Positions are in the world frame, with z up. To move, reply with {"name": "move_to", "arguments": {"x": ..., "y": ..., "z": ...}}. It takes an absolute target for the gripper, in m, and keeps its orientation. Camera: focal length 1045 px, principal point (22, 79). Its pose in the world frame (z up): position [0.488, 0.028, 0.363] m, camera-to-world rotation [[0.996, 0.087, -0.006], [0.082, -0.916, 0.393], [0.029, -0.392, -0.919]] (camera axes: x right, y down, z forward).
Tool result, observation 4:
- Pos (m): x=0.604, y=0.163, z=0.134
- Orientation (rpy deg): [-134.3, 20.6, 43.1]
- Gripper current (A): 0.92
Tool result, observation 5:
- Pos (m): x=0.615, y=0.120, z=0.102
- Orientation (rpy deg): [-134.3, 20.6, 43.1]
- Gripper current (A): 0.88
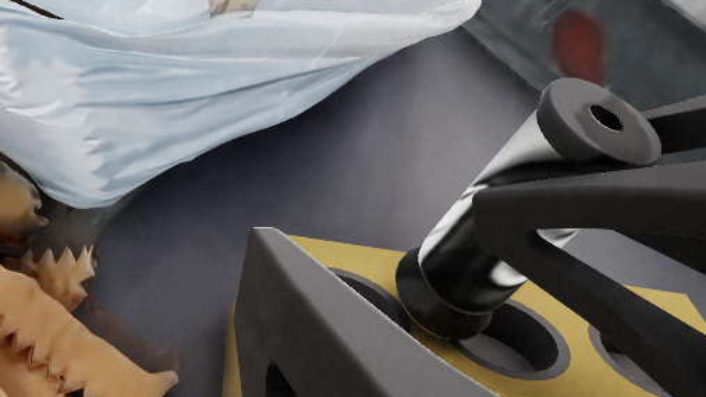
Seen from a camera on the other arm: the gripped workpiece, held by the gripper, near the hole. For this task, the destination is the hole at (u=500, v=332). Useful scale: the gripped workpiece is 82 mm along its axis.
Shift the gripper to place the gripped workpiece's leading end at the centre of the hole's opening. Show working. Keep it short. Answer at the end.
Now at x=0.615, y=0.120, z=0.102
Move by x=0.019, y=-0.008, z=-0.003
x: 0.615 + 0.019 = 0.634
y: 0.120 - 0.008 = 0.112
z: 0.102 - 0.003 = 0.099
=> {"name": "move_to", "arguments": {"x": 0.634, "y": 0.112, "z": 0.099}}

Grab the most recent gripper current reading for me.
0.88 A

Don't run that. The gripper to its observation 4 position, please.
{"name": "move_to", "arguments": {"x": 0.604, "y": 0.163, "z": 0.134}}
